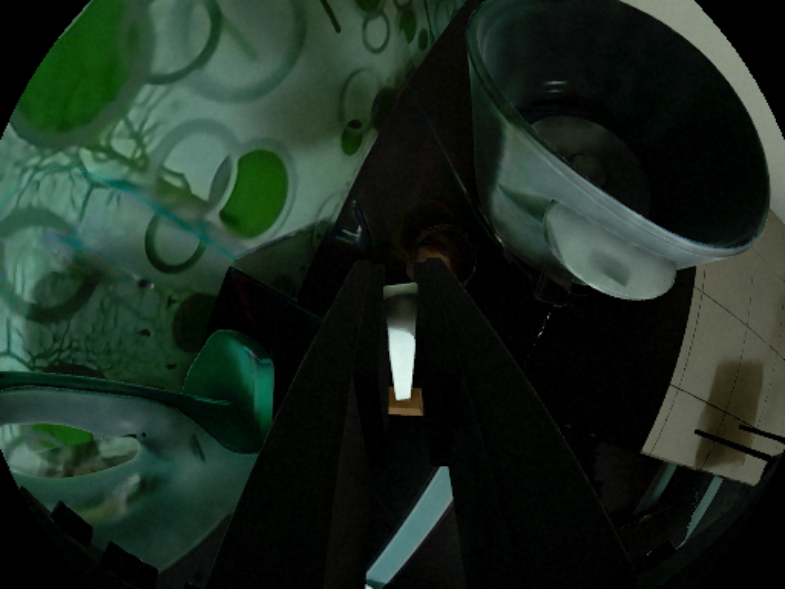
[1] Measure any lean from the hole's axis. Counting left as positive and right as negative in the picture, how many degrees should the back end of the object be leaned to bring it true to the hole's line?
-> 7°

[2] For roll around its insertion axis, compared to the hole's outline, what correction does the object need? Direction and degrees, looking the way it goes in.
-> Clockwise 13°

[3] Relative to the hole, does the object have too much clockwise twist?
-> No.

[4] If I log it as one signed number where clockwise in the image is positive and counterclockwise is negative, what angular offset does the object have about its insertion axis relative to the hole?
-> -13°
